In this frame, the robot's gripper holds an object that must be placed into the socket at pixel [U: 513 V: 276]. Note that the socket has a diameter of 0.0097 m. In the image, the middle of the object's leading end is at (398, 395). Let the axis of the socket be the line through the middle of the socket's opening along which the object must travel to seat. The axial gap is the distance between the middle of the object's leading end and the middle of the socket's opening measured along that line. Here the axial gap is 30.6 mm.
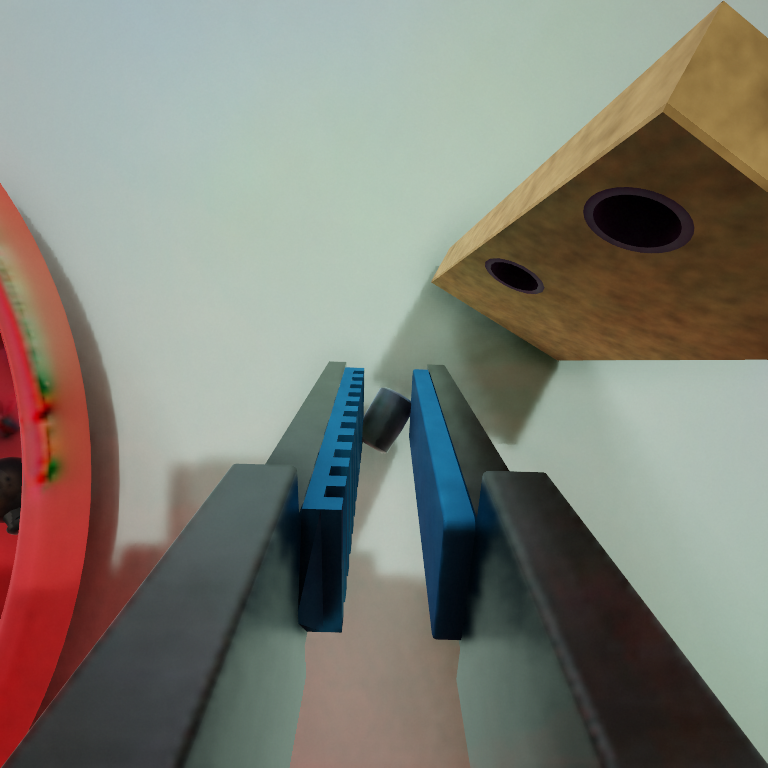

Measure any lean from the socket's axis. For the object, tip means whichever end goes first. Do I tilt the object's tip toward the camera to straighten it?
Yes.

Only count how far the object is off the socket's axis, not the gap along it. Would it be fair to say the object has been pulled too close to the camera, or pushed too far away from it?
pushed

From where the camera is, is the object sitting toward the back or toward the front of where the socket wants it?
back
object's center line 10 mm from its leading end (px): (375, 436)
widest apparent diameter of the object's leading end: 40 px
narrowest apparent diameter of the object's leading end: 6 px
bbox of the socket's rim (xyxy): [490, 262, 538, 290]
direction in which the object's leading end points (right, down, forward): [0.50, -0.85, 0.14]
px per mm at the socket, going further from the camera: 2.1
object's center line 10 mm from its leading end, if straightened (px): (376, 436)
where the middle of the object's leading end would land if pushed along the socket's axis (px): (467, 271)
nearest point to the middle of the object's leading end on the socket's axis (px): (436, 415)
